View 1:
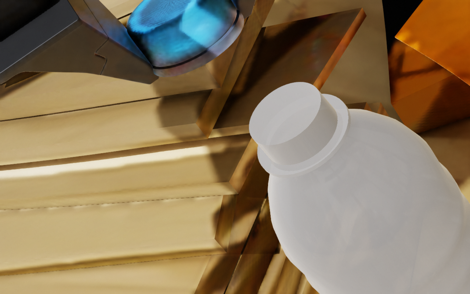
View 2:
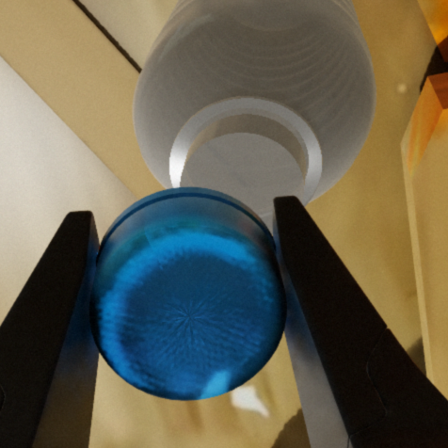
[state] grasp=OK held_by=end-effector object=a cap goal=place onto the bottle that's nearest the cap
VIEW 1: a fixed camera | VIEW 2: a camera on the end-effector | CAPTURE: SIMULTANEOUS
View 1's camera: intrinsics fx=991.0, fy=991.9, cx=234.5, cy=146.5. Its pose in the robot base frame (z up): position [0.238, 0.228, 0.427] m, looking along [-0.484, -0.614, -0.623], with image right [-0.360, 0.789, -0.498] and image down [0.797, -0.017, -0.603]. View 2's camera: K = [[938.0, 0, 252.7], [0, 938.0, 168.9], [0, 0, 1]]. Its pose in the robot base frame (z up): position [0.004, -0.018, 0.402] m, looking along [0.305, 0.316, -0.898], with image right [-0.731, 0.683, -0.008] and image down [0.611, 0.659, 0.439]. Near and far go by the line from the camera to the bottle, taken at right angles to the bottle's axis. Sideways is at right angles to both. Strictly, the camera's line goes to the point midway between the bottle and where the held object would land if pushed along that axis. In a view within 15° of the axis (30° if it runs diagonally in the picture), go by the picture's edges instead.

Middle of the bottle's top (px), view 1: (284, 112)
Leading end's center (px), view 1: (197, 43)
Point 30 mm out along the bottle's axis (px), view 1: (238, 50)
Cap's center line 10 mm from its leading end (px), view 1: (180, 16)
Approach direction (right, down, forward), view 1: [0.50, 0.60, 0.62]
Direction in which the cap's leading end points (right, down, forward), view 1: [0.47, 0.73, 0.50]
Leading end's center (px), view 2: (188, 275)
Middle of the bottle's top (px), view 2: (242, 189)
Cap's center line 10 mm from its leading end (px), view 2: (189, 300)
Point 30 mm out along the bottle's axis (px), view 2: (239, 264)
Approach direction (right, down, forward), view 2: [0.01, -0.44, 0.90]
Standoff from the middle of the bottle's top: 39 mm
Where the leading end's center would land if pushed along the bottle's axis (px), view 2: (201, 174)
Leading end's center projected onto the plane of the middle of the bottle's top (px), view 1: (259, 123)
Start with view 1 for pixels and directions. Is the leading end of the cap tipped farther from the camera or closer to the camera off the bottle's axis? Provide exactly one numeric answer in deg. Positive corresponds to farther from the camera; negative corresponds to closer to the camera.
-9
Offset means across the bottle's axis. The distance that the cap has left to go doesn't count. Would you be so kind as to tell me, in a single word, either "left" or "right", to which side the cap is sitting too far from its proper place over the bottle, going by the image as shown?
left
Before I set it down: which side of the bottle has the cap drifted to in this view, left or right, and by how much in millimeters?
Left, 8 millimeters
